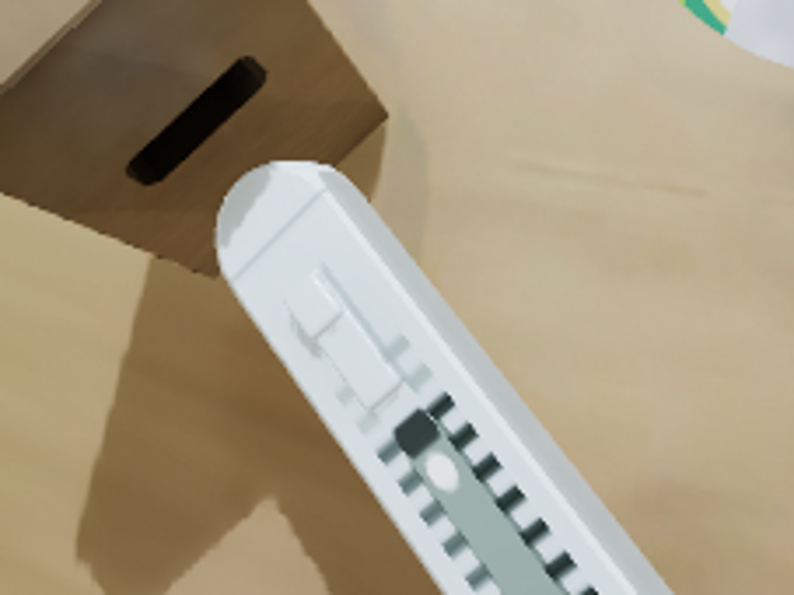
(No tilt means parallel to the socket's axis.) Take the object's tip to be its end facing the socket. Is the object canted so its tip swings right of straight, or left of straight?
Right
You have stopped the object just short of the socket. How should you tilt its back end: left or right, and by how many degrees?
Right, 5°
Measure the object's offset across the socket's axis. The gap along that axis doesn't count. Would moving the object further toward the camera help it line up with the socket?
Yes
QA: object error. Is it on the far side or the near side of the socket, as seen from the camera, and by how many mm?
Far side, 4.9 mm
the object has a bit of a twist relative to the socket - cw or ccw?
ccw
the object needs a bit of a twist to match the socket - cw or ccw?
cw
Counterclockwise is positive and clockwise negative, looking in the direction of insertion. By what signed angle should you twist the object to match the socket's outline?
-18°
